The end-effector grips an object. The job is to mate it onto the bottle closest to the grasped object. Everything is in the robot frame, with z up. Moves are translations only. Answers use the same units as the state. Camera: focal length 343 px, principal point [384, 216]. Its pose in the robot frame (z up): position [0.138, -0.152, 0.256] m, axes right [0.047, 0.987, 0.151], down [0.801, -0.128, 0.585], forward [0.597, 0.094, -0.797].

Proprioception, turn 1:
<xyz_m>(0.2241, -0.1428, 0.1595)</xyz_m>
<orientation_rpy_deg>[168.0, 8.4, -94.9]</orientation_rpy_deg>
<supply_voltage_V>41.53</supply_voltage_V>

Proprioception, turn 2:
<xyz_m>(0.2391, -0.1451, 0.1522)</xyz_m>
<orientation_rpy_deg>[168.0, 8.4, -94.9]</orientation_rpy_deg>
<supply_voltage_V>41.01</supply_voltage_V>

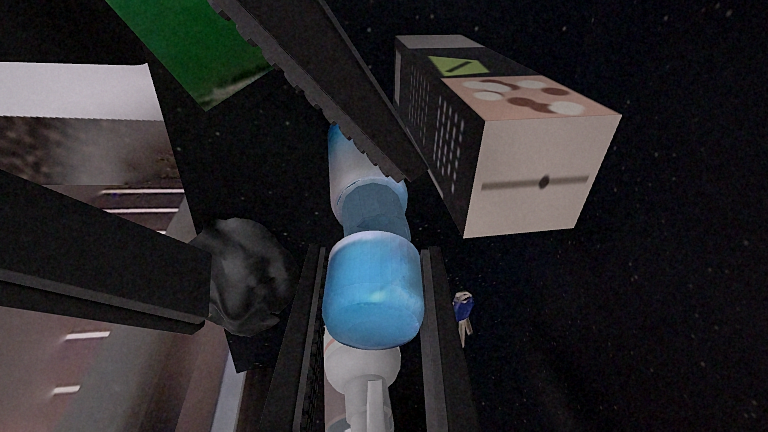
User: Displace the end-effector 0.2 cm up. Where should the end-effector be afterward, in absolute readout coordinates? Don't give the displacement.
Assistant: (0.2391, -0.1451, 0.1542)
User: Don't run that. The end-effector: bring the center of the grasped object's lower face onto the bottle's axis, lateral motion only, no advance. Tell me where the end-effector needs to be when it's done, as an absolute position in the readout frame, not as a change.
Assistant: (0.2471, -0.1406, 0.1522)
